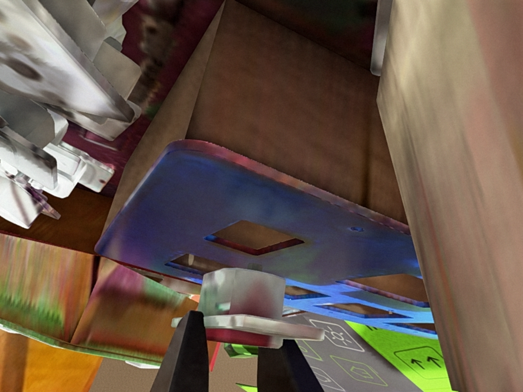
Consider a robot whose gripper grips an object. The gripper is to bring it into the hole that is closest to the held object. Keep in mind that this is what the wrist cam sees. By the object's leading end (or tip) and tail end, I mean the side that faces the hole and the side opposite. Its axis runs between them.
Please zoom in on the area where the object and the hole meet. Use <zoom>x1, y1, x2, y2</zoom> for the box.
<zoom>160, 180, 350, 370</zoom>
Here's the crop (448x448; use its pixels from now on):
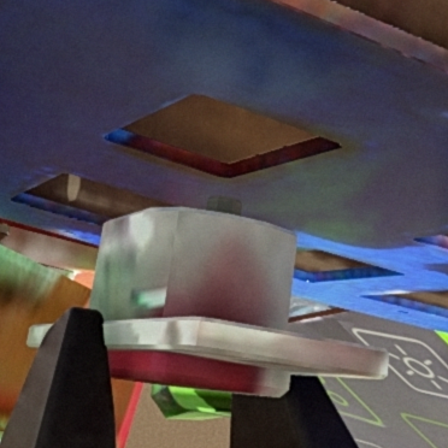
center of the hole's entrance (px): [213, 140]
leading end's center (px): [200, 205]
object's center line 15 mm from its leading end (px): [183, 326]
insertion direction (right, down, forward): [0.20, -0.91, 0.36]
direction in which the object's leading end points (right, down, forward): [0.12, -0.93, 0.36]
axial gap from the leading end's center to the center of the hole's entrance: 8 mm
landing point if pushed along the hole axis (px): [213, 144]
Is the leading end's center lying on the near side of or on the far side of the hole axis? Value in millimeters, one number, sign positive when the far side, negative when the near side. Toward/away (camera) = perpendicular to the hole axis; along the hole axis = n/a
+2
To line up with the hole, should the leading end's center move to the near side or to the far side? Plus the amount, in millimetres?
near side, 2 mm
